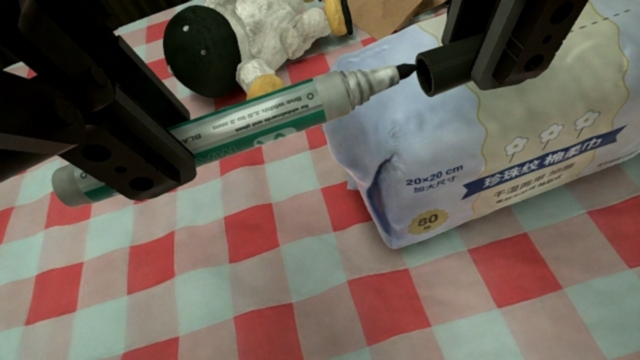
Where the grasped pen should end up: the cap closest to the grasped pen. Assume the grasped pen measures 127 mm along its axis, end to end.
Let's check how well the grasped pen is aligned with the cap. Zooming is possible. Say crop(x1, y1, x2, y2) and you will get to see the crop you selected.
crop(340, 0, 480, 140)
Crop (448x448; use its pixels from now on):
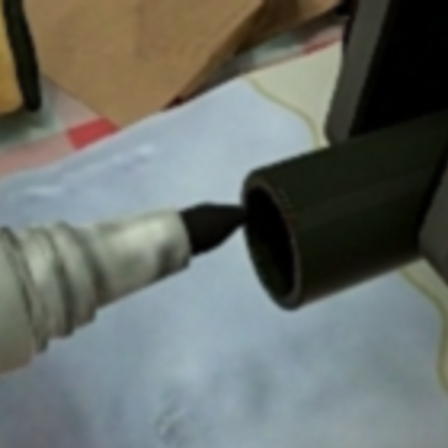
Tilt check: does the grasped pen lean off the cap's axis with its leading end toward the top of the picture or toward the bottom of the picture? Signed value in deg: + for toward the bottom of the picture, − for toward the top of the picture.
1
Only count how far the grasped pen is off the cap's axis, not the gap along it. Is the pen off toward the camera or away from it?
toward
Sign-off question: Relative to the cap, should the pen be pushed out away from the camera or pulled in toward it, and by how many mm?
Out away from the camera, 6.4 mm
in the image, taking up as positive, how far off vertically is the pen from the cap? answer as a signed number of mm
+3.9 mm
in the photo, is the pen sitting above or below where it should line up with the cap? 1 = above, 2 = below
1
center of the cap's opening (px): (269, 242)
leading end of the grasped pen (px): (244, 213)
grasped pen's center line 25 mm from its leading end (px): (25, 290)
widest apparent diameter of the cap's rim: 113 px
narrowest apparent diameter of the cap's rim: 39 px
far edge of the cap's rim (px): (251, 248)
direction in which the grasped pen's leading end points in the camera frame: [0.94, -0.33, 0.01]
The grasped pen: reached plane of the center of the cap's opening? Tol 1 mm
no
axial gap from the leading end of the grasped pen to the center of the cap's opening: 4.0 mm
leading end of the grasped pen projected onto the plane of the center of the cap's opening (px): (279, 201)
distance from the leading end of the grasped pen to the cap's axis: 7.5 mm
